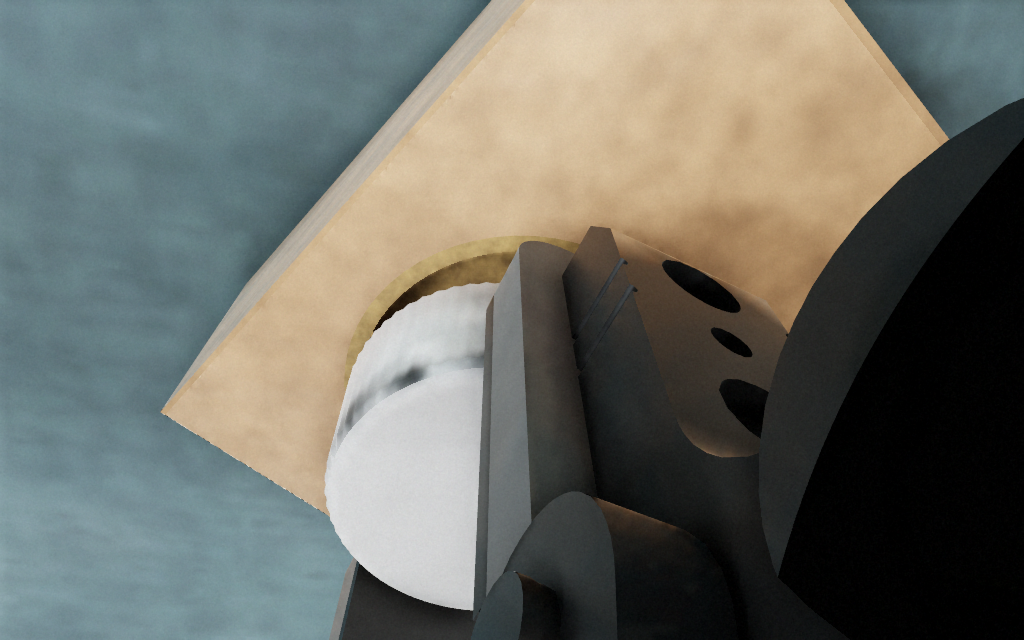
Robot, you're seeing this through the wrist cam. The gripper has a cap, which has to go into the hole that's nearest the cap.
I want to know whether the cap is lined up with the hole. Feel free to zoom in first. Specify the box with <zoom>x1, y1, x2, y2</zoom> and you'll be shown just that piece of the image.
<zoom>180, 60, 760, 640</zoom>
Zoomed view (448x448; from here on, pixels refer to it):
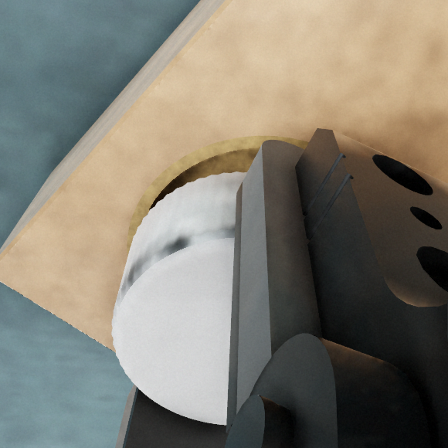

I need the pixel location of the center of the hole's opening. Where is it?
[261, 259]

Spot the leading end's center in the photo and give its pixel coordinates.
[241, 264]

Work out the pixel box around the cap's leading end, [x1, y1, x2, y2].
[130, 167, 349, 344]

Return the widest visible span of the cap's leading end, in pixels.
219 px

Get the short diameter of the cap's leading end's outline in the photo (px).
176 px

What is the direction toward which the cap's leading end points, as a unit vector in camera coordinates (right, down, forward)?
[-0.04, -0.51, 0.86]

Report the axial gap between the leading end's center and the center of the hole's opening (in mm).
4.2 mm

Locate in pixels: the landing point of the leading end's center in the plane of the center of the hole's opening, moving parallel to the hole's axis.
[241, 248]

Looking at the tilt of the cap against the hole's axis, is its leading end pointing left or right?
Left

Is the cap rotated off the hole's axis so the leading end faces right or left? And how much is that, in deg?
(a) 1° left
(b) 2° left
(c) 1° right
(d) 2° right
b

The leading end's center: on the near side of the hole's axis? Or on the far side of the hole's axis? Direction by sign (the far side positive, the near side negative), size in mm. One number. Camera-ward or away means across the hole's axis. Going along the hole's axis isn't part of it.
-2.1

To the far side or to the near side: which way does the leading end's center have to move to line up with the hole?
Far side
